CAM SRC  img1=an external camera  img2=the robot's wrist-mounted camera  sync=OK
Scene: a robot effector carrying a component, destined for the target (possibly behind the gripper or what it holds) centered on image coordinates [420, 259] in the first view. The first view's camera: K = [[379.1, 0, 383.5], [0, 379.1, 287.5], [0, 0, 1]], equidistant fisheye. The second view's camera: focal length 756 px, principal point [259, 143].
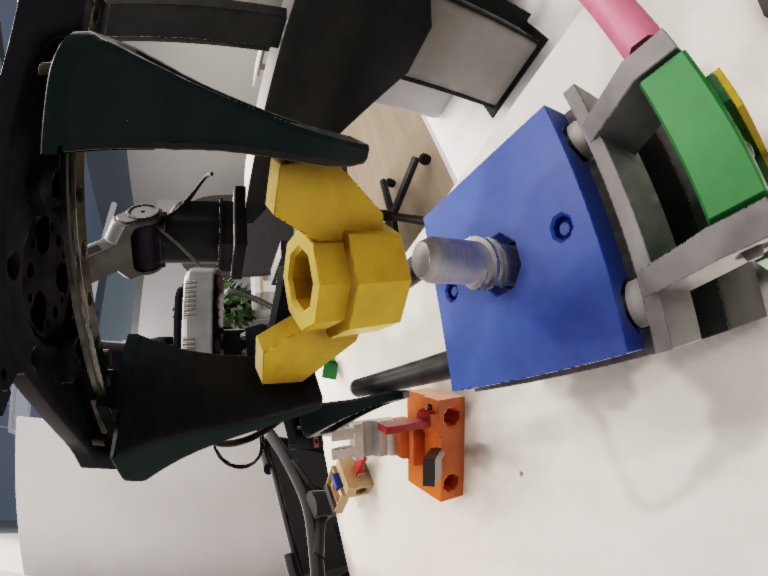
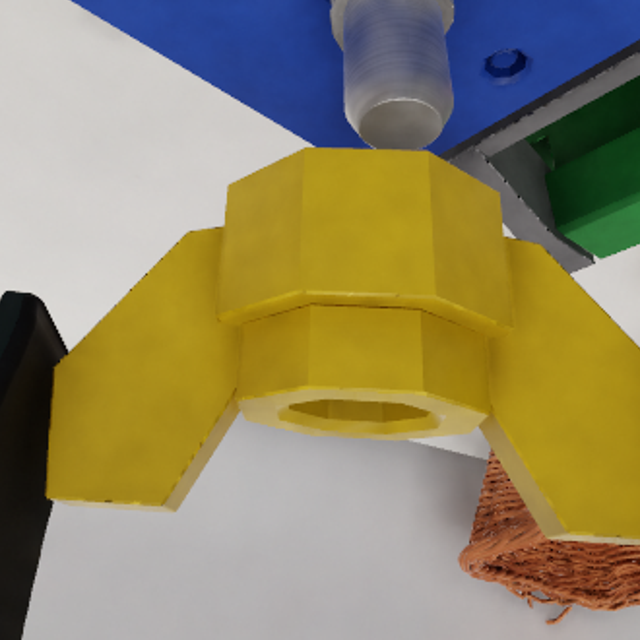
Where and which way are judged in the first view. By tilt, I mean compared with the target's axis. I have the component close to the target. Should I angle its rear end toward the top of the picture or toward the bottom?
Top
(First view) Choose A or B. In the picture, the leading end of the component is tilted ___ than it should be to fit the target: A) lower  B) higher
B
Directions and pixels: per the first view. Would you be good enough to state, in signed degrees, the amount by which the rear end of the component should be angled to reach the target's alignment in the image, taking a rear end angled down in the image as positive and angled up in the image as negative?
-4.6°
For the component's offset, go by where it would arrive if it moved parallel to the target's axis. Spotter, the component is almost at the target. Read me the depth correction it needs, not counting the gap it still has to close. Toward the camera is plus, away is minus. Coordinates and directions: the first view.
+2.2 mm
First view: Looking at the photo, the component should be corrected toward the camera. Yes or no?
Yes
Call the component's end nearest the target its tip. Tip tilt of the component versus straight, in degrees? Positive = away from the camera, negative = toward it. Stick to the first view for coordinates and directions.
+7.9°
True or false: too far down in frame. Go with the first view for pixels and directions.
True
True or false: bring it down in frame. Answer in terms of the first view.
False
